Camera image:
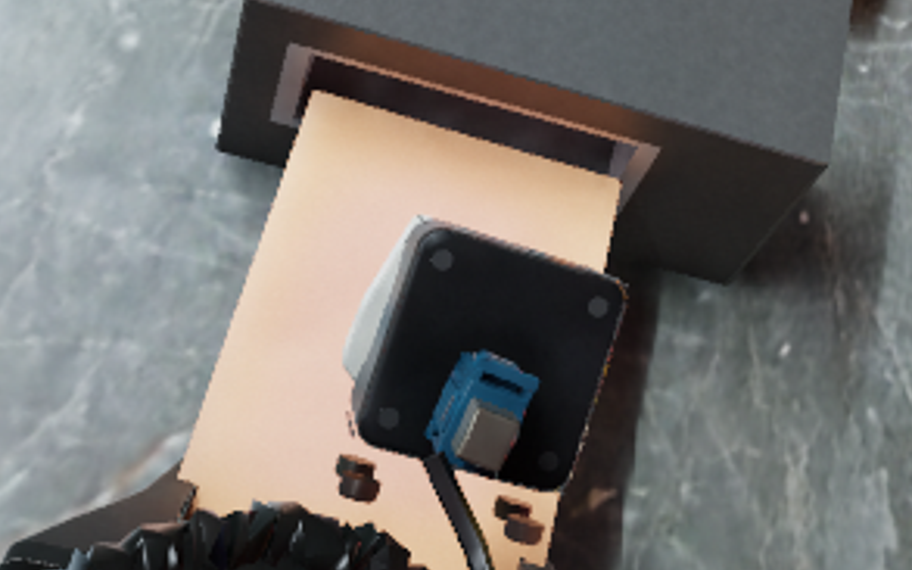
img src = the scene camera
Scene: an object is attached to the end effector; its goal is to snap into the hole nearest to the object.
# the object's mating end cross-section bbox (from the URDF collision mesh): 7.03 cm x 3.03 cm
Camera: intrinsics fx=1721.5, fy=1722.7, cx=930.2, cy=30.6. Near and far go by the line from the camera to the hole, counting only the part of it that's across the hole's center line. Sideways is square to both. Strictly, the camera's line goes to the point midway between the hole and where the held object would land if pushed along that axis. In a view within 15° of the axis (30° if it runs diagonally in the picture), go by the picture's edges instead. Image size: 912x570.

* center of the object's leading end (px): (457, 167)
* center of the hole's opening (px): (464, 134)
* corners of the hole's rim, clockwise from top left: (309, 52), (638, 146), (601, 206), (291, 122)
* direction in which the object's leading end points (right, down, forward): [0.06, -0.78, 0.62]
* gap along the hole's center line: 3.4 mm
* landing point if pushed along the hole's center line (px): (460, 154)
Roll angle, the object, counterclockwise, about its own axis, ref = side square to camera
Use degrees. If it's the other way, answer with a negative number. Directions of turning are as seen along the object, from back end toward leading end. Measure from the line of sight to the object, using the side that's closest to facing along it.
-4
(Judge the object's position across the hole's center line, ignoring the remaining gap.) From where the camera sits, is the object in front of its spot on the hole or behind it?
behind
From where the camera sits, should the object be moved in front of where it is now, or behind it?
in front
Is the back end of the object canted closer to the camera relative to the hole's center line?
yes
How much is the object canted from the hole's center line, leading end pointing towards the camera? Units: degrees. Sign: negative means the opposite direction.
-4
